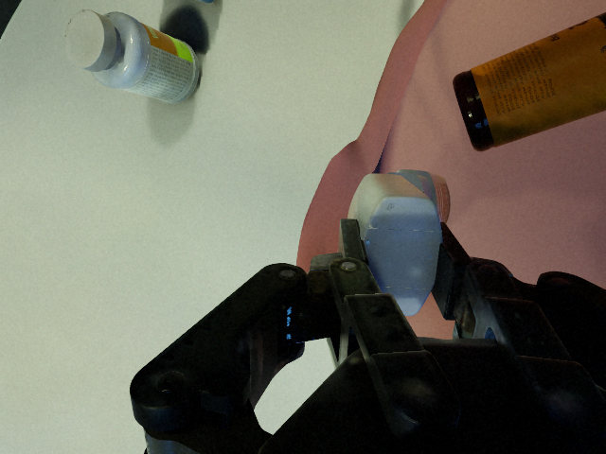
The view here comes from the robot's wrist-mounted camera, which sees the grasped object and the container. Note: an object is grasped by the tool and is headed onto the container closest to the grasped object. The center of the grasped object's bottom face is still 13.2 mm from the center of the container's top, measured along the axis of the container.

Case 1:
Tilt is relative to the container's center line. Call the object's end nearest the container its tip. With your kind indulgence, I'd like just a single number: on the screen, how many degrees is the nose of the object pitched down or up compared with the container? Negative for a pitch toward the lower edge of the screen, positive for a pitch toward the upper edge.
+12.9°
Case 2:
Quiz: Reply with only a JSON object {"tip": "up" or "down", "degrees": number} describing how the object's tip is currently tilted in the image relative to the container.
{"tip": "up", "degrees": 12.9}
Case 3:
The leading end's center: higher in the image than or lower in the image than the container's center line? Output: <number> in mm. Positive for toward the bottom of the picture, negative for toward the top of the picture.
3
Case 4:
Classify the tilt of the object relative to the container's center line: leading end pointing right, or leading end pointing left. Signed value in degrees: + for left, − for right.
23.7
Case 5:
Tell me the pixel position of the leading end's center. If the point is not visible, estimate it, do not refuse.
(379, 223)
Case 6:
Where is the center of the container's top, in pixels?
(397, 214)
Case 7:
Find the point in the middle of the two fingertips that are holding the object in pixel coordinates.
(388, 242)
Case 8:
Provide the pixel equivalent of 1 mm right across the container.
2.1
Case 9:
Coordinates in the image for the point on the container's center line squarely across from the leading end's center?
(390, 216)
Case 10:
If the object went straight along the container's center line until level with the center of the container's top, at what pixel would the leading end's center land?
(386, 221)
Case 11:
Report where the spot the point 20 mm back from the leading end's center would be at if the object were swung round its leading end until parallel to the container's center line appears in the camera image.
(367, 226)
